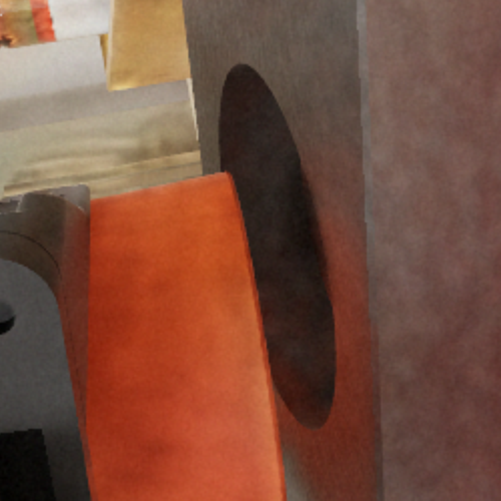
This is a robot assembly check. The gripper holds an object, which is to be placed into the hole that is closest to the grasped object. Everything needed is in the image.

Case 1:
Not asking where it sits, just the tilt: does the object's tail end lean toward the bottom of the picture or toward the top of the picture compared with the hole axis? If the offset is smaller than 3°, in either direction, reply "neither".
up

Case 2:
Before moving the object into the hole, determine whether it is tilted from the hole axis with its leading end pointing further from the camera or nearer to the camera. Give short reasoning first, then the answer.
If it were straight, the object would be seen about 79° from end-on
It's seen about 87° from end-on
Its tail end leans 87 - 79 = 8° further from the camera, so its leading end points nearer to the camera
So: nearer

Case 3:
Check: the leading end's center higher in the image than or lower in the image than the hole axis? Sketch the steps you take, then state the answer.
Leading end at [254, 349], hole at [264, 242]
Gap along the axis ≈ 6.4 mm
Pushed straight in, it lands at [284, 343]
Its miss has a component of 103.1 px toward the bottom of the picture
Scale that way ≈ 4.94 px/mm
Offset = 103.1 / 4.94 = 20.9 mm
So: lower

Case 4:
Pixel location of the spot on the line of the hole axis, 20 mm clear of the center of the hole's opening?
[170, 259]

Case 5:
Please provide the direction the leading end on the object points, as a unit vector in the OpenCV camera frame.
[0.99, -0.14, -0.09]

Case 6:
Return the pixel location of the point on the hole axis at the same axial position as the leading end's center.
[234, 247]
